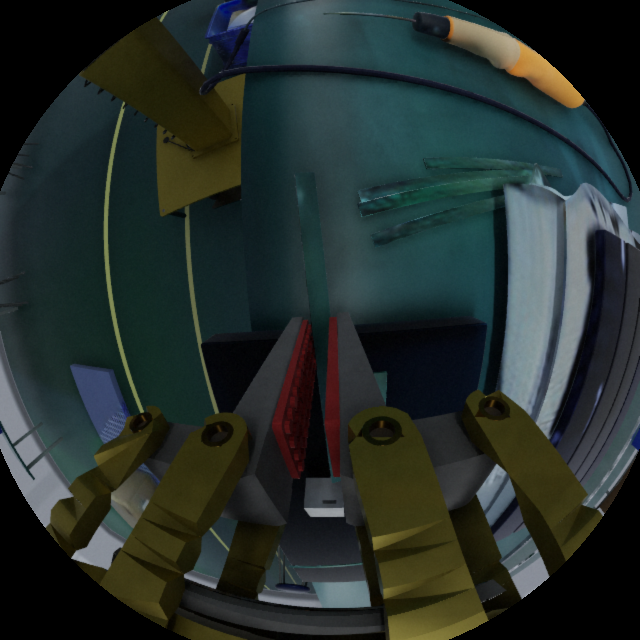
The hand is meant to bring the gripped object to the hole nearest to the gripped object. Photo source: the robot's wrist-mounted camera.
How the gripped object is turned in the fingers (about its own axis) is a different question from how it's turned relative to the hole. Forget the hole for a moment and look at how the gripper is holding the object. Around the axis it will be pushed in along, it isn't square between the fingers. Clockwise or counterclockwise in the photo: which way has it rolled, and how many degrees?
counterclockwise, 18 degrees
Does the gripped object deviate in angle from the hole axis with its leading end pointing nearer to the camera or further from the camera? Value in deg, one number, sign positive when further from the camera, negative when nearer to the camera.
-21
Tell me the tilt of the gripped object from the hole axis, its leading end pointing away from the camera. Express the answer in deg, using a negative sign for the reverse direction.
-21
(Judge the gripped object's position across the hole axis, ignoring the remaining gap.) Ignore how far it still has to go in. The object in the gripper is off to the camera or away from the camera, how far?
Away from the camera, 8 mm.
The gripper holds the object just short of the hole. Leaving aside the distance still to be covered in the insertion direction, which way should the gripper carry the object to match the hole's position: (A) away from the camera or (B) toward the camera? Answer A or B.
B
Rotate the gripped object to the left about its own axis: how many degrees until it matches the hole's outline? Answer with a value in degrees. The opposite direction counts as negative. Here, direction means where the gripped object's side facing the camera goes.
17
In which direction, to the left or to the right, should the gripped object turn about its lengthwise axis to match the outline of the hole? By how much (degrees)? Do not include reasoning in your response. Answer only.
17 degrees left
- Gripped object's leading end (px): [338, 480]
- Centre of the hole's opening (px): [329, 502]
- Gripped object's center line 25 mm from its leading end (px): [335, 451]
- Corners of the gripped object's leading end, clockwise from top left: [331, 481], [344, 477], [345, 479], [332, 483]
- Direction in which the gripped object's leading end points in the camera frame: [0.11, 0.97, 0.20]
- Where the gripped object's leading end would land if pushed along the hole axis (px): [339, 489]
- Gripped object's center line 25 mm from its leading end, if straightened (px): [336, 465]
